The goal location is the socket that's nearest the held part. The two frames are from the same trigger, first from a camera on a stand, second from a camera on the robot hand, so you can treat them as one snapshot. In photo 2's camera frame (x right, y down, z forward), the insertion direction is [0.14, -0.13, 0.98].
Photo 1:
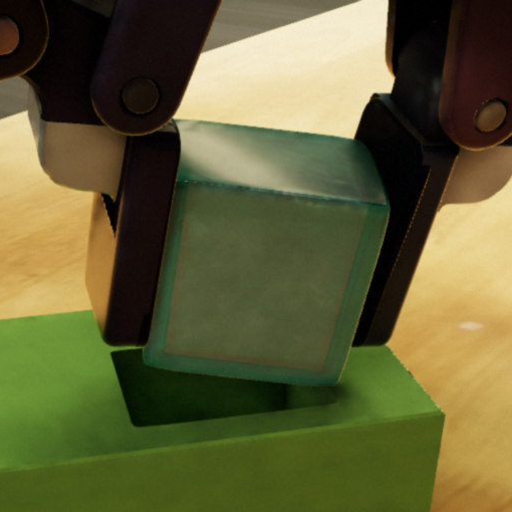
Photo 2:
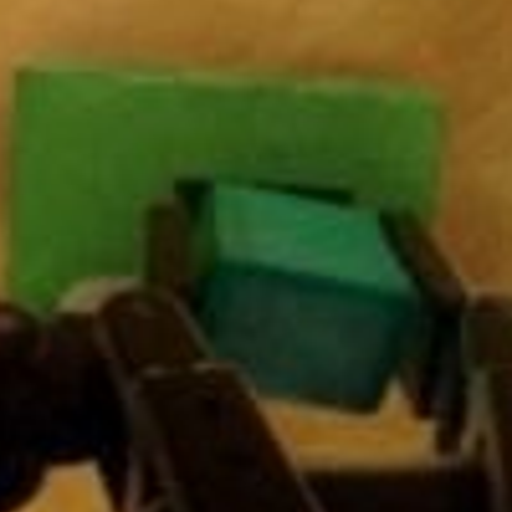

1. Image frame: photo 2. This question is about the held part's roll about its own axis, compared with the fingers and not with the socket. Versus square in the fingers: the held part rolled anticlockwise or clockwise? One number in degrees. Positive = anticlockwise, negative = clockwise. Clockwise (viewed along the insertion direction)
-11

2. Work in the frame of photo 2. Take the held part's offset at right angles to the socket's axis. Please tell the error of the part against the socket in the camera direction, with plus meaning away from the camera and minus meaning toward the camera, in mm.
-1.0 mm

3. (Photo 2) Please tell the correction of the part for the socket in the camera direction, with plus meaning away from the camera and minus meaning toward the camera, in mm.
+1.0 mm

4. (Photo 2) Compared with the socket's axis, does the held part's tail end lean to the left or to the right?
Right

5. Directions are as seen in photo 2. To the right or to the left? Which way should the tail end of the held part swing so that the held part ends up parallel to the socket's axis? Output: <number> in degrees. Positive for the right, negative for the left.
-6

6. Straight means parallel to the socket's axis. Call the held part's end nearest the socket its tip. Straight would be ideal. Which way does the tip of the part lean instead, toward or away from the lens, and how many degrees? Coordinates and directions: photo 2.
Toward the lens, 9°

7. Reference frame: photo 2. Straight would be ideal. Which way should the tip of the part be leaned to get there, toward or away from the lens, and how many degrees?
Away from the lens, 9°

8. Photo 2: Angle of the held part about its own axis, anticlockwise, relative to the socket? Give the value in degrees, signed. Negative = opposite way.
-10

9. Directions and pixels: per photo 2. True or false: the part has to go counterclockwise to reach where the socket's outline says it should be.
True.

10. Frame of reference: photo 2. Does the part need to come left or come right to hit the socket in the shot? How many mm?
Left, 3.4 mm

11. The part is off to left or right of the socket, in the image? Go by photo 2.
Right
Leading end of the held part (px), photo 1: (234, 336)
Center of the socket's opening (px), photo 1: (218, 376)
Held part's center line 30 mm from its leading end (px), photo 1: (268, 181)
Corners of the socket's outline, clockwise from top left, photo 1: (108, 351), (289, 330), (339, 403), (133, 429)
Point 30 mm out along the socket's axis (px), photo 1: (220, 216)
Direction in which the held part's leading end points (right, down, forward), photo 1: [-0.12, 0.78, 0.62]
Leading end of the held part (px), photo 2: (276, 254)
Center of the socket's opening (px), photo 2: (258, 250)
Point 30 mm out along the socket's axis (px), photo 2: (257, 299)
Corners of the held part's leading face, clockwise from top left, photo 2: (208, 174), (378, 212), (338, 327), (175, 294)
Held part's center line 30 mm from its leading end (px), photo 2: (298, 334)
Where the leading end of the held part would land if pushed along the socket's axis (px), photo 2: (275, 245)
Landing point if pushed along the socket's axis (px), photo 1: (233, 370)

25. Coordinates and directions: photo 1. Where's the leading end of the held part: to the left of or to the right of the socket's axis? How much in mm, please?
Right, 2.8 mm
